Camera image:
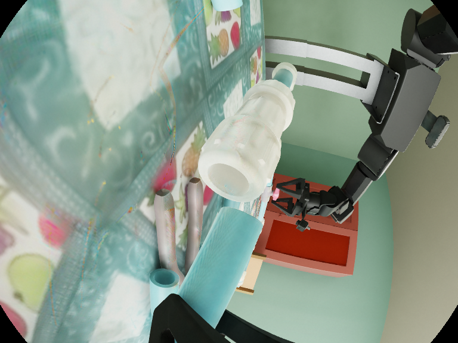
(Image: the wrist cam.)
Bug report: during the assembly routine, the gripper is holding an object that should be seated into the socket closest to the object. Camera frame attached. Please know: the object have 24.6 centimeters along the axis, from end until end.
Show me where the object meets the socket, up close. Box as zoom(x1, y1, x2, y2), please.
zoom(150, 133, 360, 343)
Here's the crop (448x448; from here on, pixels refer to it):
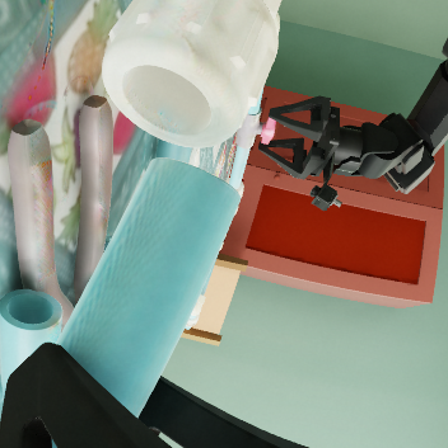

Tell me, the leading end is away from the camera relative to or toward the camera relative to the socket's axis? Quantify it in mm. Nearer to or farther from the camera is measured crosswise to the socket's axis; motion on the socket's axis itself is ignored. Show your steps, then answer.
Leading end at (197, 177), socket at (165, 103)
Gap along the axis ≈ 11.7 mm
Pushed straight in, it lands at (215, 135)
Its miss has a component of 6.4 px away from the camera
Scale that way ≈ 2.43 px/mm
Offset = 6.4 / 2.43 = 2.6 mm
Final answer: away, 2.6 mm

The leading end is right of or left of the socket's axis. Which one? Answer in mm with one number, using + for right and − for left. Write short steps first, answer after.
Leading end at (197, 177), socket at (165, 103)
Gap along the axis ≈ 11.7 mm
Pushed straight in, it lands at (215, 135)
Its miss has a component of 59.9 px right
Scale that way ≈ 4.39 px/mm
Offset = 59.9 / 4.39 = 13.6 mm
Final answer: 13.6

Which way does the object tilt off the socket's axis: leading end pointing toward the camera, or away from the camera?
toward
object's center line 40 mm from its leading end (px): (114, 346)
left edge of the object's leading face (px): (153, 156)
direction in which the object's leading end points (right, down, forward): [0.42, -0.79, 0.45]
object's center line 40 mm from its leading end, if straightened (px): (112, 350)
